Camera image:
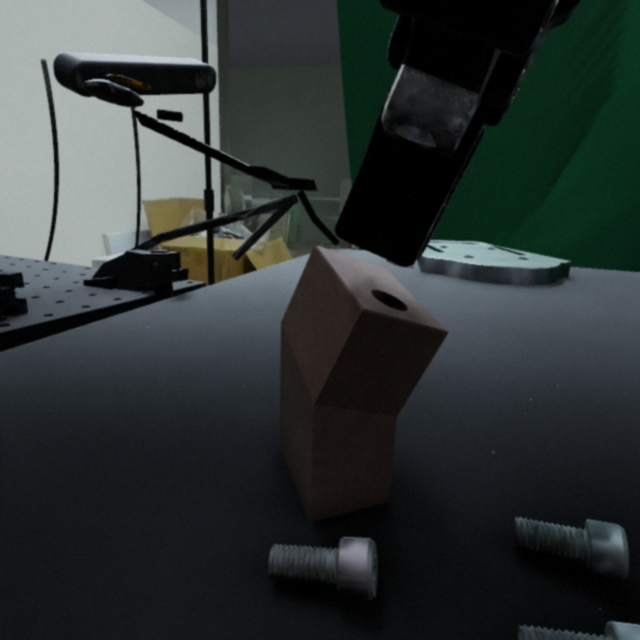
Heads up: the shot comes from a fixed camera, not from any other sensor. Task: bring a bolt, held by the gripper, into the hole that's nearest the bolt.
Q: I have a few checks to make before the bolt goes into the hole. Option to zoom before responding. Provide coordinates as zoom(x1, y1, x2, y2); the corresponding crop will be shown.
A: zoom(340, 230, 440, 330)
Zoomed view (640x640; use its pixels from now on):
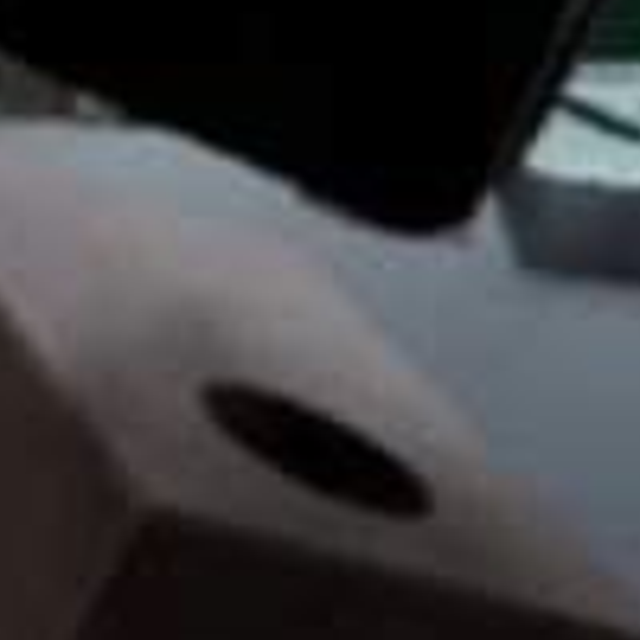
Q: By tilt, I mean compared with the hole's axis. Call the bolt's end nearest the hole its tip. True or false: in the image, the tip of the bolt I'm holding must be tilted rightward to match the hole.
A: False
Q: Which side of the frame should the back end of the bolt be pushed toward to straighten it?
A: Right
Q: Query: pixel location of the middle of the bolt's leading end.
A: (384, 216)
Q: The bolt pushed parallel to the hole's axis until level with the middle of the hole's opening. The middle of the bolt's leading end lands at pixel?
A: (283, 409)
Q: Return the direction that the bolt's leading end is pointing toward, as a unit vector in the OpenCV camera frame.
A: [-0.23, 0.91, 0.33]
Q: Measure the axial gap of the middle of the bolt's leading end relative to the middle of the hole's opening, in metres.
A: 0.0095 m
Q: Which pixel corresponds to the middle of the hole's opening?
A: (316, 448)
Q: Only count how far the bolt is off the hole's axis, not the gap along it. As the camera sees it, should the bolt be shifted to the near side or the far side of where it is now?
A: the near side
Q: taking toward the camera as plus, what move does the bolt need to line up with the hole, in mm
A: +3.1 mm
